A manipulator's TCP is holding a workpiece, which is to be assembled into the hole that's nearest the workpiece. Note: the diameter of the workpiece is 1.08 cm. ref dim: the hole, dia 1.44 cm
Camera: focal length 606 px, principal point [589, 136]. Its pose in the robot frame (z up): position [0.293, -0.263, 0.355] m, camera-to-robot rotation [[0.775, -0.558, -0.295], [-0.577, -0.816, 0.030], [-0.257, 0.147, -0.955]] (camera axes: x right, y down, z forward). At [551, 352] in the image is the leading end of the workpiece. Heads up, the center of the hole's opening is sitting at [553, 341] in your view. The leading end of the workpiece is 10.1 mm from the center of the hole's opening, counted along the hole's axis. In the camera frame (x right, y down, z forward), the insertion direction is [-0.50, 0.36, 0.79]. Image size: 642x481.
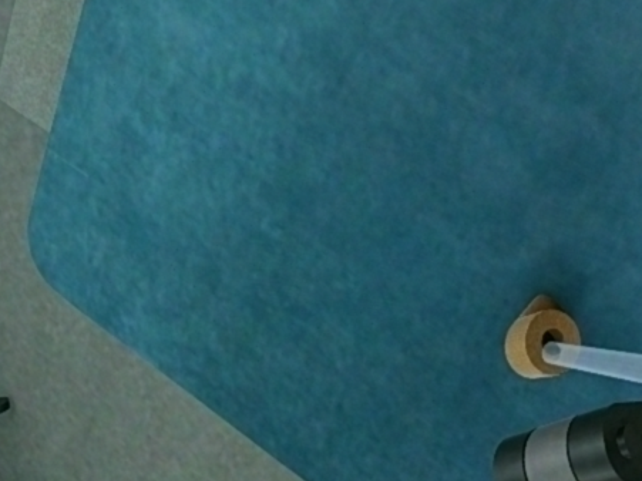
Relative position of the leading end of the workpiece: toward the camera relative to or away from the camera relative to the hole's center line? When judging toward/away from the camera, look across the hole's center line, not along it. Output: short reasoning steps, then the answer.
Leading end at [551, 352], hole at [553, 341]
Gap along the axis ≈ 10.1 mm
Pushed straight in, it lands at [543, 354]
Its miss has a component of 11.9 px toward the camera
Scale that way ≈ 1.62 px/mm
Offset = 11.9 / 1.62 = 7.3 mm
=> Toward

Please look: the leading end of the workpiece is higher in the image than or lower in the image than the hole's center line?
Lower

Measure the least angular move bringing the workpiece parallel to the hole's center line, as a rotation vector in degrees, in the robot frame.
[-3, 7, 5]

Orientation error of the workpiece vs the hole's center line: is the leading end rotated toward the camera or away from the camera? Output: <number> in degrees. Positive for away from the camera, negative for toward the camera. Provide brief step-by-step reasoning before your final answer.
If it were straight, the workpiece would be seen about 27° from end-on
It's seen about 25° from end-on
Its rear end leans 27 - 25 = 2° toward the camera, so its leading end points away from the camera
=> 2

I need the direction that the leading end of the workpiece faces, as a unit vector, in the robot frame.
[-0.74, 0.11, -0.66]

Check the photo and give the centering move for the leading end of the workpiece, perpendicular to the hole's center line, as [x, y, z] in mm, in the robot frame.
[5.2, 1.2, -7.4]
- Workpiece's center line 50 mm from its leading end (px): [596, 360]
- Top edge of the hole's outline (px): [551, 328]
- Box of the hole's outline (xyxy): [541, 328, 564, 355]
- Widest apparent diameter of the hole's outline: 27 px
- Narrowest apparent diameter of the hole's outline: 23 px
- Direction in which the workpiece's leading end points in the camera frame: [-0.47, 0.23, 0.85]
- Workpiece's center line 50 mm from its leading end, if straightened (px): [598, 344]
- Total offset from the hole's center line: 9.1 mm
